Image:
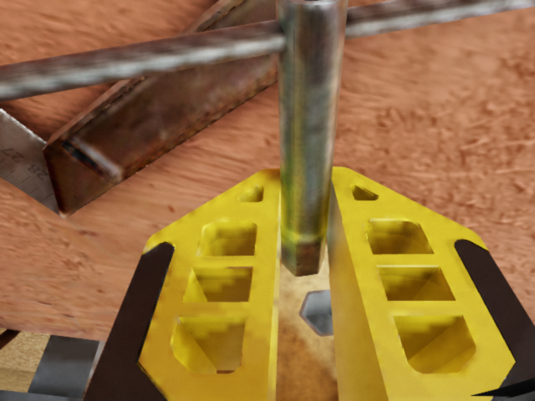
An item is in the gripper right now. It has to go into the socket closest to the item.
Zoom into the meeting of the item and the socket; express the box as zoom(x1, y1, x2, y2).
zoom(140, 120, 390, 370)
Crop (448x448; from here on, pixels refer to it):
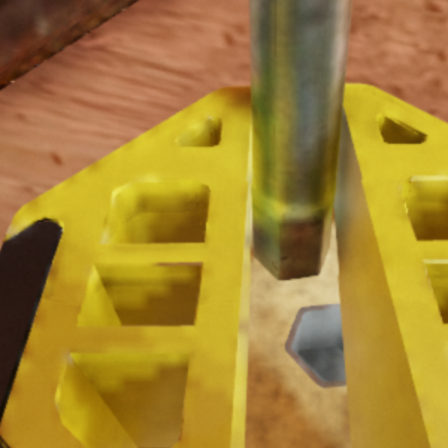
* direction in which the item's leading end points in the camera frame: [0.04, 0.69, 0.72]
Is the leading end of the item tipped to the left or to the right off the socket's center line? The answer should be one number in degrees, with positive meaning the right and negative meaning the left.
4
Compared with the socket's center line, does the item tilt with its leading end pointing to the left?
no
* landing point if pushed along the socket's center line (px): (277, 339)
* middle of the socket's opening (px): (335, 343)
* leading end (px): (291, 250)
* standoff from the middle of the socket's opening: 26.0 mm
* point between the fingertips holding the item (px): (293, 105)
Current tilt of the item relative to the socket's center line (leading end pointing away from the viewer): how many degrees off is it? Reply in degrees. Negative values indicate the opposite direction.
2
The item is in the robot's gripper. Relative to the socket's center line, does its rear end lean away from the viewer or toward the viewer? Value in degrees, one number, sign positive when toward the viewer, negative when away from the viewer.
2
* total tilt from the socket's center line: 5°
